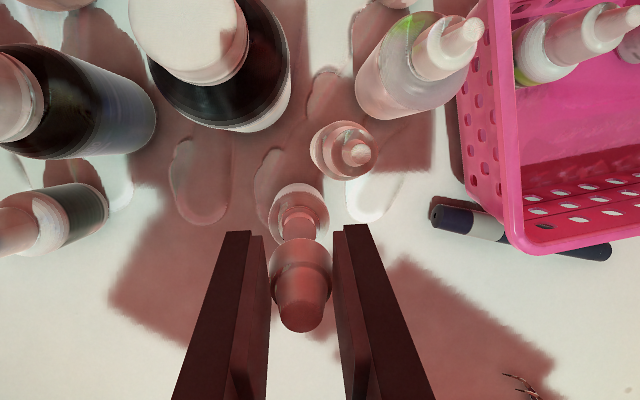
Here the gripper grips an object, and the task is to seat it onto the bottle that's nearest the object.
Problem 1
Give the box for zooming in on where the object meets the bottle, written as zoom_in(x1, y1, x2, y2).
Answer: zoom_in(230, 200, 380, 350)
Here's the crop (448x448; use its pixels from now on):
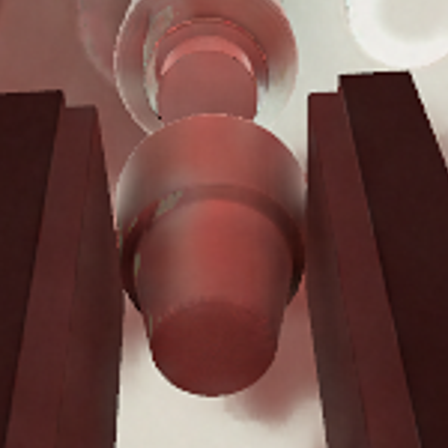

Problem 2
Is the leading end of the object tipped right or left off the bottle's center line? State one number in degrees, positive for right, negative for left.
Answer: 0

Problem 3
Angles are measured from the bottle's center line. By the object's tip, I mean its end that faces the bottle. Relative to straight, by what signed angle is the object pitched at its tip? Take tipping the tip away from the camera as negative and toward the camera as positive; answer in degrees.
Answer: +8°

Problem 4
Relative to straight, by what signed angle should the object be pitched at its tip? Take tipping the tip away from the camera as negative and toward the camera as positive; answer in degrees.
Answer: -8°
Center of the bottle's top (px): (207, 100)
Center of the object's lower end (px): (211, 198)
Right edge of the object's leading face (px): (306, 195)
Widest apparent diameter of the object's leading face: 190 px
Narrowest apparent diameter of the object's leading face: 167 px
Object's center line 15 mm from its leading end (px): (213, 283)
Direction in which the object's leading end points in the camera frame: [-0.07, -0.31, 0.95]
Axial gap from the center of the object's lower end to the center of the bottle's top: 35.2 mm
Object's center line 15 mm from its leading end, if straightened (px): (213, 262)
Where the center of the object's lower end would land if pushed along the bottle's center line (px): (209, 102)
